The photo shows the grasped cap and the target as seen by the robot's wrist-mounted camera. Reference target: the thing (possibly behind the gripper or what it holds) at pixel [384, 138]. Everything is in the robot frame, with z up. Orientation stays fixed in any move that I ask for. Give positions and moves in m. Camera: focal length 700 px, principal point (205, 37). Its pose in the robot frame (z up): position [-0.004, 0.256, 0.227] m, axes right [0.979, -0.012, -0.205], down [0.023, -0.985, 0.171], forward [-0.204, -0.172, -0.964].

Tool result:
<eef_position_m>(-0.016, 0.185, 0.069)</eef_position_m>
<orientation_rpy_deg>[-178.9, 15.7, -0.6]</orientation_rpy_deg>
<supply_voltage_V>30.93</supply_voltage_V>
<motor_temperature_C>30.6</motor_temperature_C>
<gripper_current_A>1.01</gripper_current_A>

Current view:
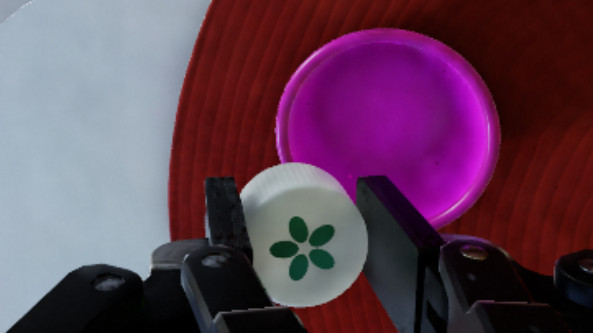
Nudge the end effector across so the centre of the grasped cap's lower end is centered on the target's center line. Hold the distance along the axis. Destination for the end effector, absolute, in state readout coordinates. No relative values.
(0.007, 0.199, 0.069)
